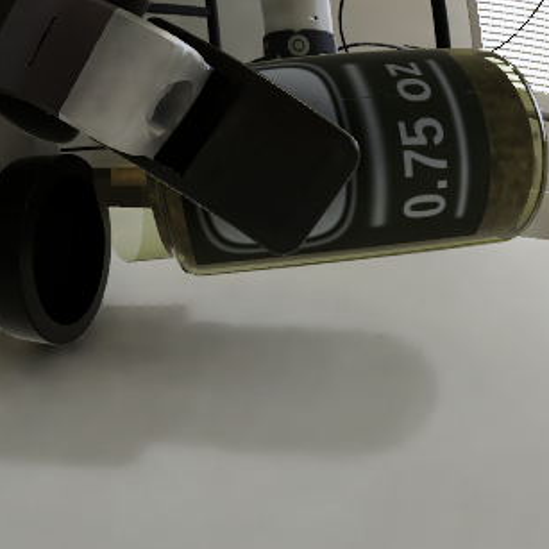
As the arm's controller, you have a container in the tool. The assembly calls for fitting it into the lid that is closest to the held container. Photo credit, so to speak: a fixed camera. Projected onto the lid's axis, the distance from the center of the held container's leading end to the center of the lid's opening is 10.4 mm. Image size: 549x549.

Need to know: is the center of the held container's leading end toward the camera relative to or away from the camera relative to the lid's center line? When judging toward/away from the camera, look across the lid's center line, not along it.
away

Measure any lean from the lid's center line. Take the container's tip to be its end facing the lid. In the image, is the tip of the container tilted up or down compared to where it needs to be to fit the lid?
down

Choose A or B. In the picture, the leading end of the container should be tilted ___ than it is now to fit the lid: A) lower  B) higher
B

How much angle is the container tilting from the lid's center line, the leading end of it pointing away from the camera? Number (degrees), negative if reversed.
-4

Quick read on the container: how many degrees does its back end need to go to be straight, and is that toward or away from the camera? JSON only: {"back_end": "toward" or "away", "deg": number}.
{"back_end": "toward", "deg": 4}

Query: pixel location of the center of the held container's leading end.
[121, 186]

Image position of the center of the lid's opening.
[74, 250]

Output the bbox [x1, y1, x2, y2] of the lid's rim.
[32, 174, 104, 324]

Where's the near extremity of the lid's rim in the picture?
[32, 255]

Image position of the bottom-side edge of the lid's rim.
[73, 324]

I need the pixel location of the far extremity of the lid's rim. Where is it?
[105, 246]

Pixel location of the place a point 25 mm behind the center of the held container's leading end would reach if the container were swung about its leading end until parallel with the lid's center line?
[232, 186]

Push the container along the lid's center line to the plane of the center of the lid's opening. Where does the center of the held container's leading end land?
[80, 186]
